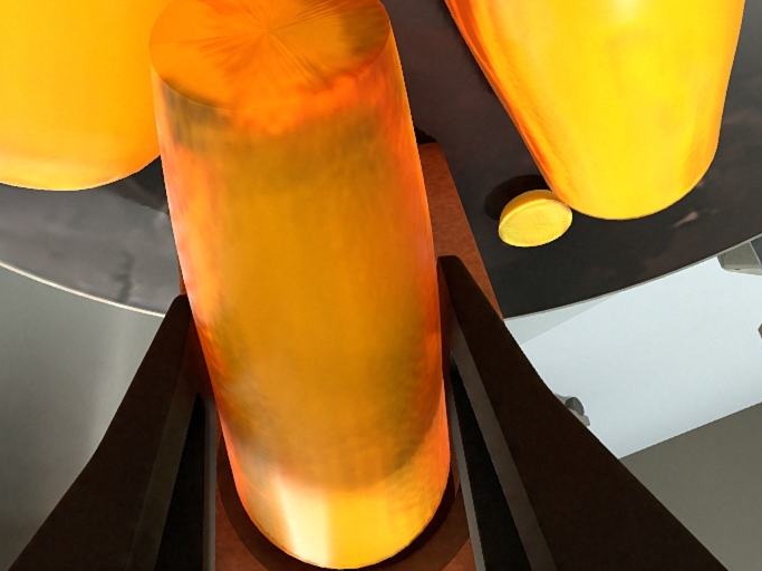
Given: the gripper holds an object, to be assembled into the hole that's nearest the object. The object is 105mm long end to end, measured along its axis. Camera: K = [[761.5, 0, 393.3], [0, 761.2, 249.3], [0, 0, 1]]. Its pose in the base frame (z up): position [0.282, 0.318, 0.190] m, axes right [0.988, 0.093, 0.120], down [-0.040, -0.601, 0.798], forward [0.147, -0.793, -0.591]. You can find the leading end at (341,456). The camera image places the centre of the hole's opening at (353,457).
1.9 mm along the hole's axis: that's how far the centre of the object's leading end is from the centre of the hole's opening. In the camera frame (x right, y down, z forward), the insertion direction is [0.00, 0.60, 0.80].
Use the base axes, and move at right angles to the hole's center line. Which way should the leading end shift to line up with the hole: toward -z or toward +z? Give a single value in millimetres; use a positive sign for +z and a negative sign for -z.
0
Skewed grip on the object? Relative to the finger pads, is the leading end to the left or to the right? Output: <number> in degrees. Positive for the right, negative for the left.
1
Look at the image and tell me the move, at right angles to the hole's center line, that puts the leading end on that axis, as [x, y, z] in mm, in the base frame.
[2.4, 0.2, -0.2]
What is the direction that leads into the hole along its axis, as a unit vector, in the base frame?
[0.09, -1.00, 0.00]
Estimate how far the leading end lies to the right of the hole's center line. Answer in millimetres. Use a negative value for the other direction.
-2
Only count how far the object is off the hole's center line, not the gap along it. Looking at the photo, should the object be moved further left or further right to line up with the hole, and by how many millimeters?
Further right, 2 mm
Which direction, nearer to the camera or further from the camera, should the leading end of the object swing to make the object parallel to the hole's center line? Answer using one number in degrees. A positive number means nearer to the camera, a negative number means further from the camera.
-2
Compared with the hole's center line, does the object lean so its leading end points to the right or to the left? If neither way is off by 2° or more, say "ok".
ok
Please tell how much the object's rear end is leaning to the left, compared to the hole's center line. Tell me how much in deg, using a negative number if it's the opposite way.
0
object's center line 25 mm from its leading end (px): (332,400)
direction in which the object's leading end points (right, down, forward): [0.01, 0.62, 0.78]
